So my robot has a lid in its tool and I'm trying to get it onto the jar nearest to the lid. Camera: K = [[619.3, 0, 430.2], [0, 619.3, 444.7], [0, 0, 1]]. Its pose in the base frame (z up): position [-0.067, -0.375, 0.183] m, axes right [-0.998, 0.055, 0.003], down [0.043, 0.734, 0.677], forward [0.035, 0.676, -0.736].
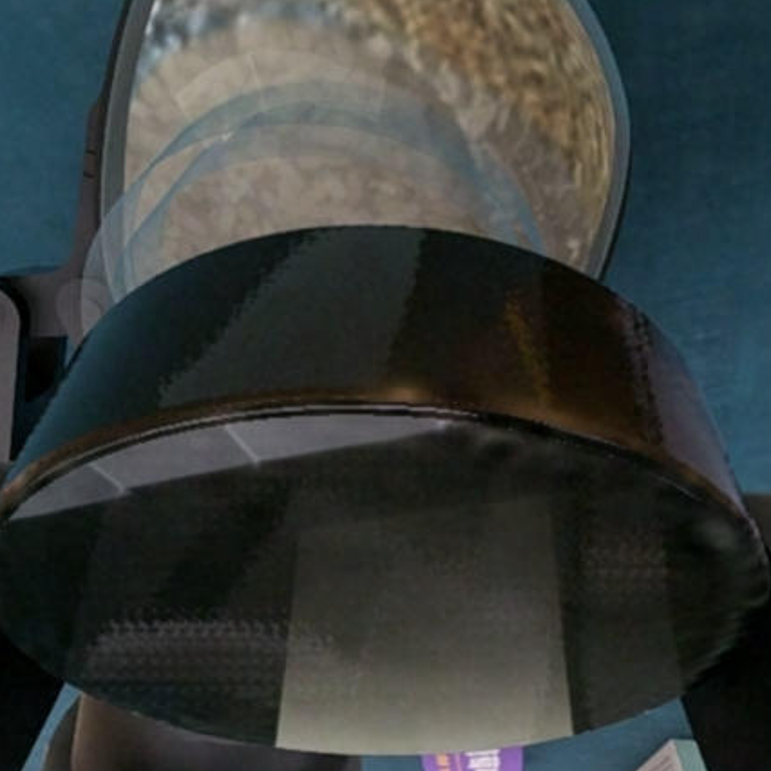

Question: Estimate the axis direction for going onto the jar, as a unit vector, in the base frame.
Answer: [0.00, 0.00, -1.00]

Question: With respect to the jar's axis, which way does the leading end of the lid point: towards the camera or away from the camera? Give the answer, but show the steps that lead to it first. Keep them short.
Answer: If it were straight, the lid would be seen about 48° from end-on
It's seen about 54° from end-on
Its rear end leans 54 - 48 = 6° away from the camera, so its leading end points towards the camera
=> Towards

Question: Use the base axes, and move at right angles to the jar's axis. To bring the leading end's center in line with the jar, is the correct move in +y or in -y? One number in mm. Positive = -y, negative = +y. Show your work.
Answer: Move right ≈ -8.9 mm, along [-0.97, 0.23, 0.00]
Move away from the camera ≈ -0.4 mm, along [0.23, 0.97, 0.00]
y: -8.9 × 0.23 + -0.4 × 0.97 = -2.4 mm
=> 2.4

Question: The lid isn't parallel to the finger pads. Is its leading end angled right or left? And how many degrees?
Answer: 0°

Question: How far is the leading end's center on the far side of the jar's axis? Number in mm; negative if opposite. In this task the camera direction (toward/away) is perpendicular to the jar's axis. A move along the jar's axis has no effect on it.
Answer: 0.4

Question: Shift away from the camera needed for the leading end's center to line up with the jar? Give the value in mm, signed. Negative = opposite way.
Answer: -0.4

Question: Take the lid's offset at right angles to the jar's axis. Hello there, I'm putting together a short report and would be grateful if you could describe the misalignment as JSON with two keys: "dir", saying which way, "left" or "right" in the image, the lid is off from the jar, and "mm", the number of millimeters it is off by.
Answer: {"dir": "right", "mm": 8.9}

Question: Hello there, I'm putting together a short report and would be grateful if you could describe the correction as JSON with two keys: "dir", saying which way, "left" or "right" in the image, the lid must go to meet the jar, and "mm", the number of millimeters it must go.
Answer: {"dir": "left", "mm": 8.9}

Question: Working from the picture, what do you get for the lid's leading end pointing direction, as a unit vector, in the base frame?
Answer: [-0.01, -0.11, -0.99]
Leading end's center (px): (391,500)
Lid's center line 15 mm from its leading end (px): (384,632)
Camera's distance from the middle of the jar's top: 8.1 cm
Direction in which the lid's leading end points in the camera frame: [0.00, -0.75, 0.66]
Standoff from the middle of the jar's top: 19.6 mm
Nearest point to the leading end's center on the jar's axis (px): (307,487)
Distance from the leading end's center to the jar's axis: 8.9 mm
